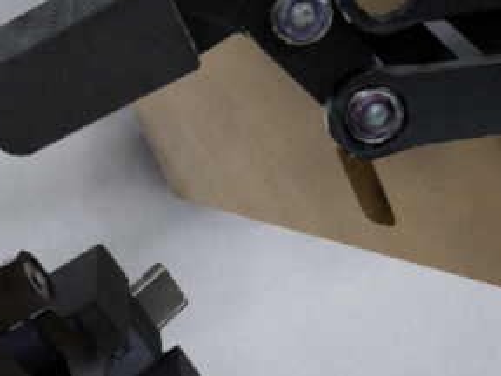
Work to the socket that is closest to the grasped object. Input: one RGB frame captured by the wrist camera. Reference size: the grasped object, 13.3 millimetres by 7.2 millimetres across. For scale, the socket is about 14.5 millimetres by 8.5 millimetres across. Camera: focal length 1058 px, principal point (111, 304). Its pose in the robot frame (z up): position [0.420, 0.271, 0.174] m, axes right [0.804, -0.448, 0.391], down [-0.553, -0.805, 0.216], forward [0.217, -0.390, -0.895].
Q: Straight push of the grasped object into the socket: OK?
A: No. Tilt the grasped object's tail end 8° toward the top of the picture, pivoting on its leading end. Shift the grasped object 5 mm toward the bottom of the picture and 2 mm to the far side. Then push it straight in.

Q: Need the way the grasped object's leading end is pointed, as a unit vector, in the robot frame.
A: [0.99, 0.13, -0.05]

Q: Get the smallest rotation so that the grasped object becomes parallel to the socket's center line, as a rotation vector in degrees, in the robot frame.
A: [0, -3, -7]

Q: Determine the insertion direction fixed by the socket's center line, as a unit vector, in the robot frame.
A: [1.00, 0.00, 0.00]

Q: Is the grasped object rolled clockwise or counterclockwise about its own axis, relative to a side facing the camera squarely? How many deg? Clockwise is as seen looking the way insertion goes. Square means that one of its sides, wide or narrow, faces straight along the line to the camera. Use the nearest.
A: 28° clockwise

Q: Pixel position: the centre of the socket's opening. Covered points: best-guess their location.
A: (366, 185)

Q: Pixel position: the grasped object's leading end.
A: (173, 282)

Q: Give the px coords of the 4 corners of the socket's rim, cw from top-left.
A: (333, 142), (366, 147), (399, 228), (366, 220)

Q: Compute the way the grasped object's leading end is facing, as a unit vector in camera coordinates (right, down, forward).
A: [0.72, -0.66, 0.21]

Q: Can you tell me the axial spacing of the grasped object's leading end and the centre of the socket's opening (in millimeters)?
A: 35

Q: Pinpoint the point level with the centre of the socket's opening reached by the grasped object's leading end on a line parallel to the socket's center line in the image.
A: (355, 156)

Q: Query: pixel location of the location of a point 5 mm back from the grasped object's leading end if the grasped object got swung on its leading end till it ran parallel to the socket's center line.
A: (145, 301)

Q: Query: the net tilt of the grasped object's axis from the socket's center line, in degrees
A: 8
